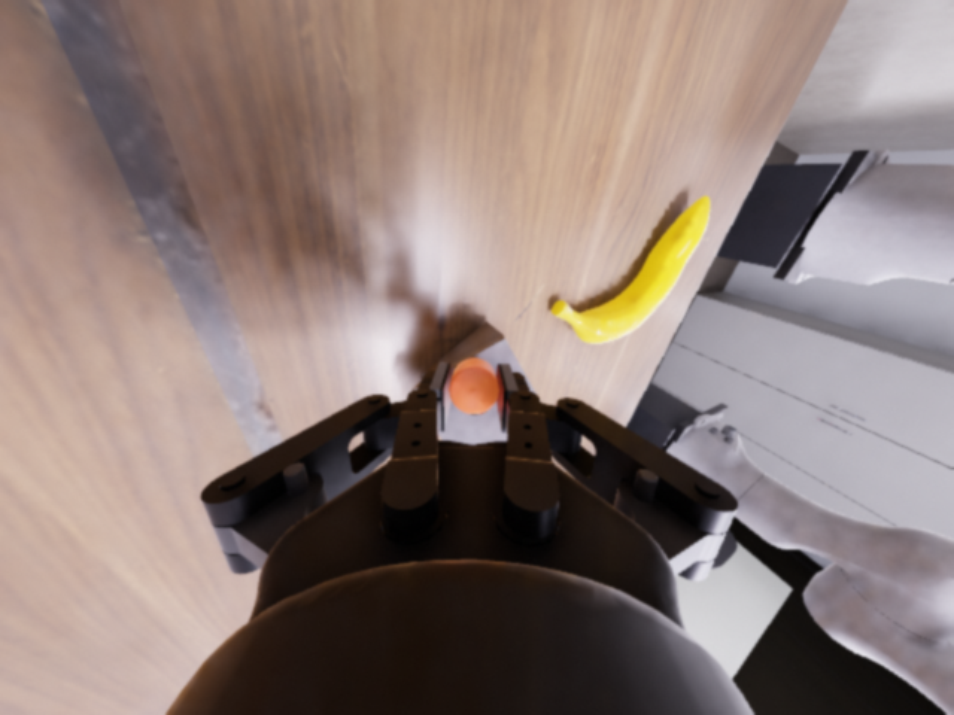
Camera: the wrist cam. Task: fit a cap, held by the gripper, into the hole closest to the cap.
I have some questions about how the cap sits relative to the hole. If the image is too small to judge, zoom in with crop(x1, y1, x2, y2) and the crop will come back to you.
crop(410, 290, 560, 440)
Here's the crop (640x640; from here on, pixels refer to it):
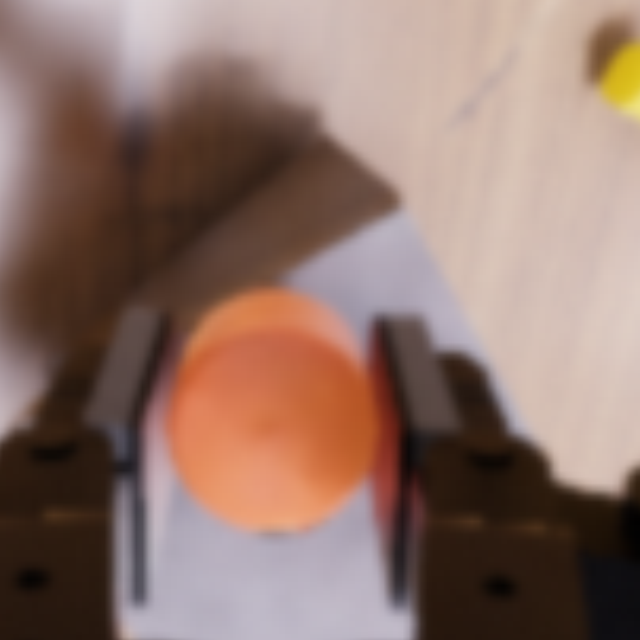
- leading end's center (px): (273, 383)
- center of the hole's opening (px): (273, 446)
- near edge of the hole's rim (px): (295, 357)
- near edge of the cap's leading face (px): (296, 292)
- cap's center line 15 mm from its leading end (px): (272, 411)
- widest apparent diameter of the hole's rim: 186 px
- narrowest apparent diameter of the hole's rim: 180 px
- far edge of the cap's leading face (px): (251, 472)
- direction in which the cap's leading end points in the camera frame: [0.00, -0.16, 0.99]

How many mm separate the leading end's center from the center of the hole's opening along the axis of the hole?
Can't tell exactly at this size: roughly 4 to 23 mm. A closer look would settle it.
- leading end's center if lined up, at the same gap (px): (269, 463)
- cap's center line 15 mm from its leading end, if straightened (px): (266, 410)
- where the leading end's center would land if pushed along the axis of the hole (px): (277, 370)

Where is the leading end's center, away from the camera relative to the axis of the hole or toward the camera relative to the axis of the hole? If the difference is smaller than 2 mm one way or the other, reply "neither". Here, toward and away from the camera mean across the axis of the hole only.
toward

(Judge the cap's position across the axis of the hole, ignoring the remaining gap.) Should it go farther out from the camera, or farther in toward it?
Farther out from the camera, 12 mm.
